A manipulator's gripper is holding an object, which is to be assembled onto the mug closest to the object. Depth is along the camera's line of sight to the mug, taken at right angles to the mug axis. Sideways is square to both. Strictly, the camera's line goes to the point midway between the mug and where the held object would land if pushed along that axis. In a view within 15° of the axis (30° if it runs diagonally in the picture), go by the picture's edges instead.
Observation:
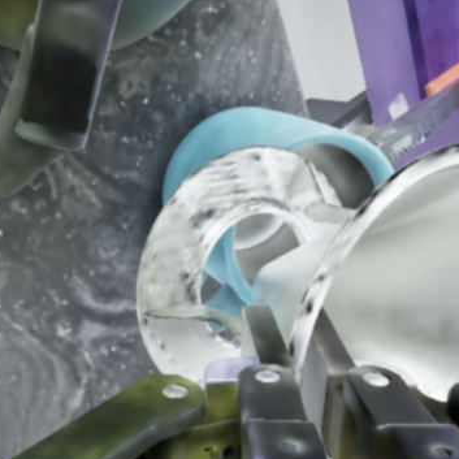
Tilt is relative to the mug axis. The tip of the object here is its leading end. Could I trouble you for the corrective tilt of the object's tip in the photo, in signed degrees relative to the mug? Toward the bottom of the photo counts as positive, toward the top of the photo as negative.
-10.0°
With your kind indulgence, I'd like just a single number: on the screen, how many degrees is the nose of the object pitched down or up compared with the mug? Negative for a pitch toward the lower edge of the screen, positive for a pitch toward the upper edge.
-10.0°
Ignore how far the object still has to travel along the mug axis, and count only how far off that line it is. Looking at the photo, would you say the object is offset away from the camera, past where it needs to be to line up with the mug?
No
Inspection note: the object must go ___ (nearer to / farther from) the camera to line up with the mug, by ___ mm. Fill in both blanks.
Farther from, 24.9 mm
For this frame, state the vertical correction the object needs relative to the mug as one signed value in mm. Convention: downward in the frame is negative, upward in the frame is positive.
+28.8 mm
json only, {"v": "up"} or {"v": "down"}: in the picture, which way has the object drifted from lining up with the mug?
{"v": "down"}
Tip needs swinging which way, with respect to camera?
Away from the camera.
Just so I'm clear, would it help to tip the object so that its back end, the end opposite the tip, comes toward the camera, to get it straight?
Yes
